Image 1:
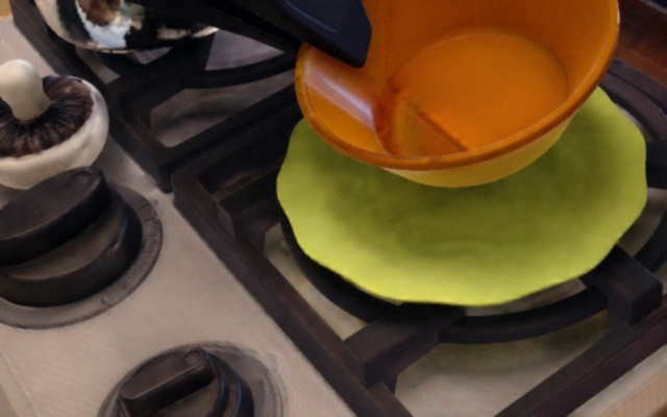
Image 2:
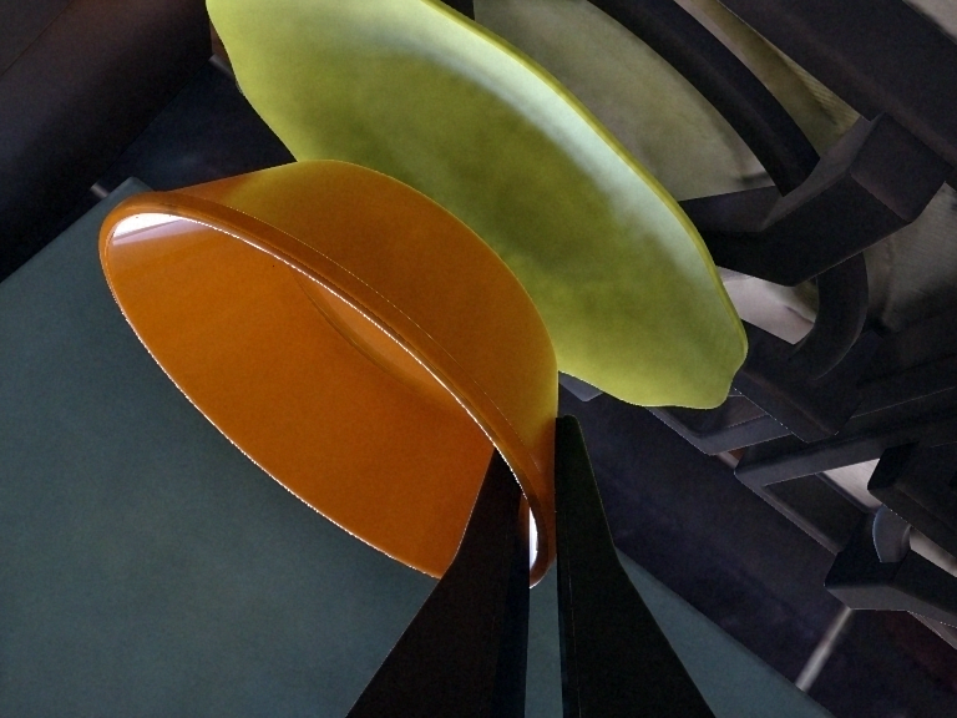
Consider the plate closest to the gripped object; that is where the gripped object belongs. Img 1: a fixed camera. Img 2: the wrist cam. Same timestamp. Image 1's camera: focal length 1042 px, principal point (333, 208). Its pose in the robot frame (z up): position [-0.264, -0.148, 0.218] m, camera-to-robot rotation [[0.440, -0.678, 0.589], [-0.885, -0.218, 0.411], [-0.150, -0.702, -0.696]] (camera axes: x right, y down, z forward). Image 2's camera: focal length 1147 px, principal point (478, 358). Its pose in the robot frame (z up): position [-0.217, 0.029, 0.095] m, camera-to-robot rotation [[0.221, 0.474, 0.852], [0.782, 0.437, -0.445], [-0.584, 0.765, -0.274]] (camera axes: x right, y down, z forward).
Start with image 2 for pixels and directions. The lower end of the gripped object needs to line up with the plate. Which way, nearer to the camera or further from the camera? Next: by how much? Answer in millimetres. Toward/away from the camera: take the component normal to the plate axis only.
nearer, 3 mm

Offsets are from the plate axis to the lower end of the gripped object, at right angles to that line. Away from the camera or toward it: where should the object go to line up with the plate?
Toward it

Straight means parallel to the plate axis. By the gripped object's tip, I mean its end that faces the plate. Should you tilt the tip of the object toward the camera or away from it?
toward
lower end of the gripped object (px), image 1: (470, 108)
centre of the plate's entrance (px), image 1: (471, 160)
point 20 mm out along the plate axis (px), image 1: (467, 102)
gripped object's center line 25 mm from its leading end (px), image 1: (450, 38)
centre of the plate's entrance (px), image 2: (460, 205)
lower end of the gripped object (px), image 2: (416, 290)
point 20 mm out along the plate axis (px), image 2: (383, 301)
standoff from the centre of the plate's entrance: 15 mm
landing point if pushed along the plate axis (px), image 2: (470, 222)
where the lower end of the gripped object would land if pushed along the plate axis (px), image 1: (474, 149)

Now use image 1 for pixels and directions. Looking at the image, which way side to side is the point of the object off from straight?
Right

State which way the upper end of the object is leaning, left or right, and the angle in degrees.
Left, 8 degrees
